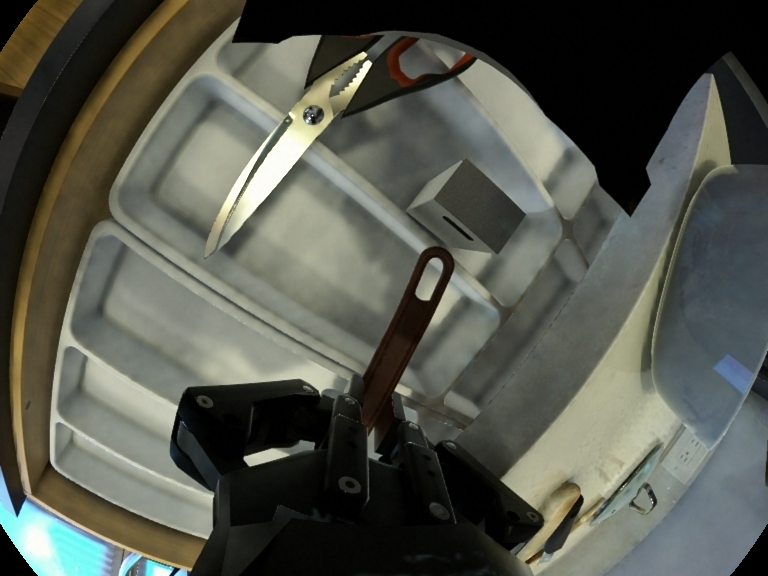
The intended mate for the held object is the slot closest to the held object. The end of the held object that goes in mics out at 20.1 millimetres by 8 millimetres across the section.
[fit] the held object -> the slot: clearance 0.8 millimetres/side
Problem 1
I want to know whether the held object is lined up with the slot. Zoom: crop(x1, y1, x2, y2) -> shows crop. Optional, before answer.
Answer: crop(300, 180, 520, 400)
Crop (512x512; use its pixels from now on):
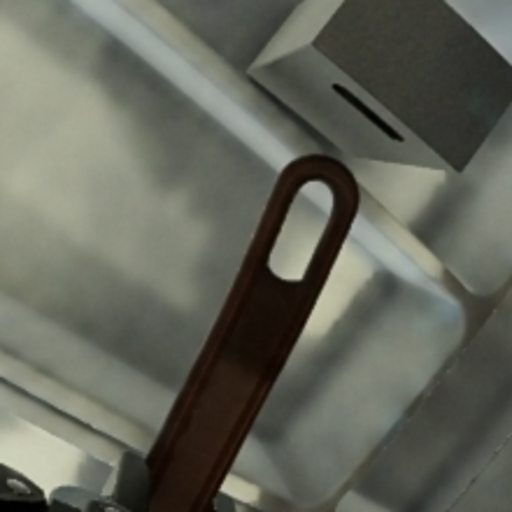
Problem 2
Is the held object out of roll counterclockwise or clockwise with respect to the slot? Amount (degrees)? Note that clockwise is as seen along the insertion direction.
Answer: 5 degrees counterclockwise
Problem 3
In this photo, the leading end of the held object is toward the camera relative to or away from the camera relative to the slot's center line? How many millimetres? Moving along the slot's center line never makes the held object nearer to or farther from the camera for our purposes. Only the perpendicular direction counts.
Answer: Hard to tell from this view: somewhere between 13 mm toward and 1 mm toward. A closer look or another angle would help.
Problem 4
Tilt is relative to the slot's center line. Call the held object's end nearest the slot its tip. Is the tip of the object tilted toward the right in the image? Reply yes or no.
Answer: no
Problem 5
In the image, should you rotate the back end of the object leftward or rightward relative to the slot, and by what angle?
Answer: Leftward, 13°
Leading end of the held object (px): (334, 157)
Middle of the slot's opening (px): (368, 113)
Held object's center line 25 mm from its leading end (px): (288, 258)
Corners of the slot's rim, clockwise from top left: (327, 84), (339, 82), (408, 142), (393, 141)
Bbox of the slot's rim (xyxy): [327, 82, 408, 142]
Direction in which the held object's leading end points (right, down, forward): [0.42, -0.91, -0.05]
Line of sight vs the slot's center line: 77 degrees
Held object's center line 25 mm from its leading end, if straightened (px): (267, 245)
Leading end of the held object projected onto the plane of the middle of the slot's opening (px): (370, 109)
